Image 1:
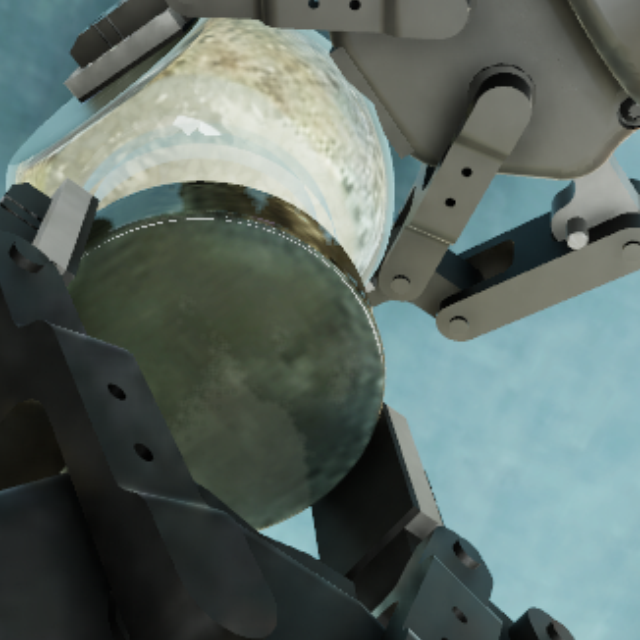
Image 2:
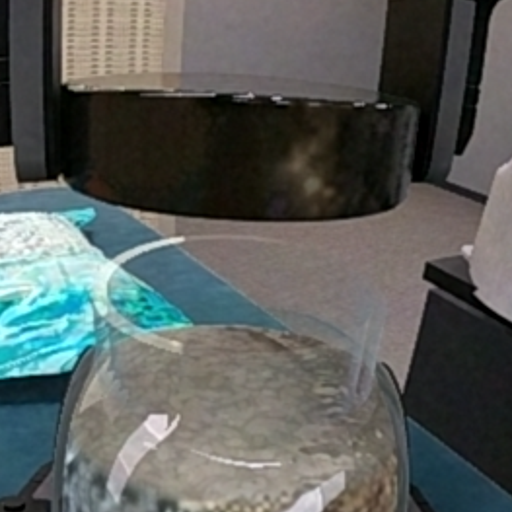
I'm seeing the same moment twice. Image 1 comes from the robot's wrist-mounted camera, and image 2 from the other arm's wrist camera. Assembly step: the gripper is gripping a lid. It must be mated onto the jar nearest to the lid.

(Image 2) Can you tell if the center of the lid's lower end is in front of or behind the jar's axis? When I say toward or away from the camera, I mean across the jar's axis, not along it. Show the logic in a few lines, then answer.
Image 2: leading end at [235, 170], jar at [240, 282]
Image 1: leading end at [202, 343], jar at [201, 282]
Let g be the gap along the axis, d the offset away from image 2's camera, and s the offset to the right in image 2
s ≈ -2.4 mm
In image 2 it looks 21.4 mm out along the axis: 0.91 g + 0.41 d = 21.4
In image 1 it looks 0.4 mm across the axis (right is positive): -0.78 d - 0.63 s = 0.4
Solving: g = 22.9 mm, d = 1.4 mm
Final answer: Behind
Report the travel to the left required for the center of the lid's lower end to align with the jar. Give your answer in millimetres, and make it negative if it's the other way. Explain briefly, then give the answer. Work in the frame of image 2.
Leading end at [235, 170], jar at [240, 282]
Gap along the axis ≈ 22.8 mm
Pushed straight on, it lands at [228, 279]
Its miss has a component of 12.0 px to the left
Scale that way ≈ 4.89 px/mm
Offset = 12.0 / 4.89 = 2.5 mm
Final answer: -2.5
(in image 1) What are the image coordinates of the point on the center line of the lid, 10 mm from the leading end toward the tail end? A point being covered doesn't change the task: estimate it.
[201, 368]
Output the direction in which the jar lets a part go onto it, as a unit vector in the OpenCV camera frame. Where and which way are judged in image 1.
[-0.06, -0.37, 0.93]
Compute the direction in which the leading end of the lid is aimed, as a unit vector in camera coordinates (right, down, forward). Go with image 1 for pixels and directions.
[-0.06, -0.37, 0.93]
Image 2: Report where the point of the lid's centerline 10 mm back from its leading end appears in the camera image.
[238, 119]
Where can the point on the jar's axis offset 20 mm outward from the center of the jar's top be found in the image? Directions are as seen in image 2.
[247, 187]
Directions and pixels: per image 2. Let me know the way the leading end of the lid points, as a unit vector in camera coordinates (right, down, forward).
[-0.06, 0.85, 0.52]
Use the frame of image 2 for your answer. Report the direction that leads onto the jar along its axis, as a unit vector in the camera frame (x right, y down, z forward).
[-0.07, 0.85, 0.52]
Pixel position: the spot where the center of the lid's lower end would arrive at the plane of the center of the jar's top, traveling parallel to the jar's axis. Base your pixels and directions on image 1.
[203, 294]
